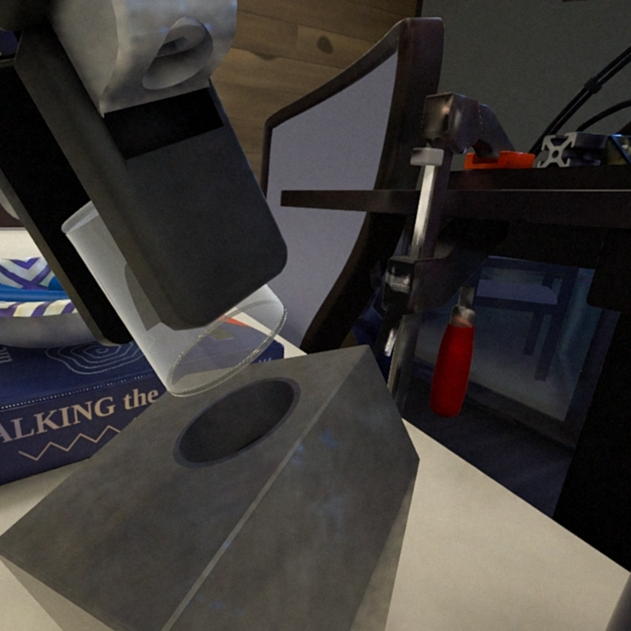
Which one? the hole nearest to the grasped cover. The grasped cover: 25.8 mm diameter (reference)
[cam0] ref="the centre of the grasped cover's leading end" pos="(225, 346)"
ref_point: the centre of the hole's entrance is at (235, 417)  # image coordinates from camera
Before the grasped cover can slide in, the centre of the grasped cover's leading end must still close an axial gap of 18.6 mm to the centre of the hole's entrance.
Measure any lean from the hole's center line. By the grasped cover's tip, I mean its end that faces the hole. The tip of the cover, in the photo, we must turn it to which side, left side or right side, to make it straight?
left
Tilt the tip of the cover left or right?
Left
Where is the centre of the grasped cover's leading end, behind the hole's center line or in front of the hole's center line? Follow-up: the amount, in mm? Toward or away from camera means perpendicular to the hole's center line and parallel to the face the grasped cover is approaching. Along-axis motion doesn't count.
in front, 12 mm
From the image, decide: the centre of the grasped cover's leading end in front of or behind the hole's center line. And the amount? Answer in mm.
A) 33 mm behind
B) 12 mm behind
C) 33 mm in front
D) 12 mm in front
D
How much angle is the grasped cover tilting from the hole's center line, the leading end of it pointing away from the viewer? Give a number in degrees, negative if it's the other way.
5.2
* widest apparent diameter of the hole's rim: 131 px
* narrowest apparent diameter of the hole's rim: 53 px
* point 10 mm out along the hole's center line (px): (213, 380)
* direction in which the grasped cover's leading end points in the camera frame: [0.54, 0.75, 0.38]
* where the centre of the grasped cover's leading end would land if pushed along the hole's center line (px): (270, 427)
